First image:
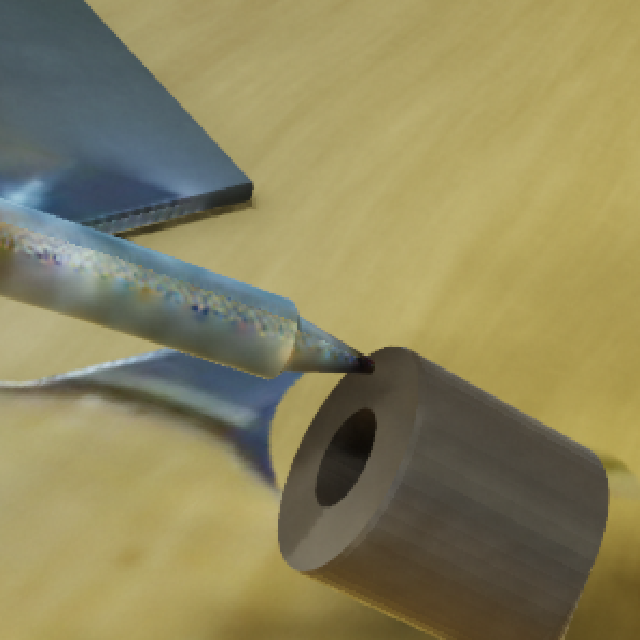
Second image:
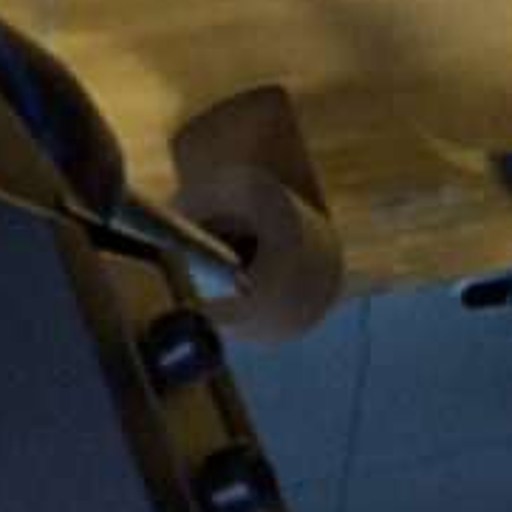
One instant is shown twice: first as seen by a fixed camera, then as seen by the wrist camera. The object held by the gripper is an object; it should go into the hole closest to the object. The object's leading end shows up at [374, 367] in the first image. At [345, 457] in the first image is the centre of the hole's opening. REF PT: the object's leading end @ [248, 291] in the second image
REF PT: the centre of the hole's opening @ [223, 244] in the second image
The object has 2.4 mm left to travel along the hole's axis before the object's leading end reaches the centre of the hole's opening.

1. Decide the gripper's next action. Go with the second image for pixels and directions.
Tilt the object's tail end 9° right and 7° down in the image, pivoting on its leading end. Move the object 3.8 mm left and 7.4 mm up in the image. Then slide it straight in.
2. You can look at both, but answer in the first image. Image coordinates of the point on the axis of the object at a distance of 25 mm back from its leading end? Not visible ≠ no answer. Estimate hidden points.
[92, 288]
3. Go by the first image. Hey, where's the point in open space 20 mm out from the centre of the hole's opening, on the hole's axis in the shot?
[143, 355]
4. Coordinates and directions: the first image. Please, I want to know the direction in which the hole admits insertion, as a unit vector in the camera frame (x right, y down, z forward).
[0.78, 0.36, 0.51]
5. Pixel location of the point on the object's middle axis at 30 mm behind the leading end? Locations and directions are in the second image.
[120, 219]
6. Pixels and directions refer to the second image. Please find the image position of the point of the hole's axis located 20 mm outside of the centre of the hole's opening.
[166, 211]
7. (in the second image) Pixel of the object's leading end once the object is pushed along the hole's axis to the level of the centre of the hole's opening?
[254, 294]
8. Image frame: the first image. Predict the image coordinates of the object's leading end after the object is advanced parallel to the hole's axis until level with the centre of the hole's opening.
[398, 380]
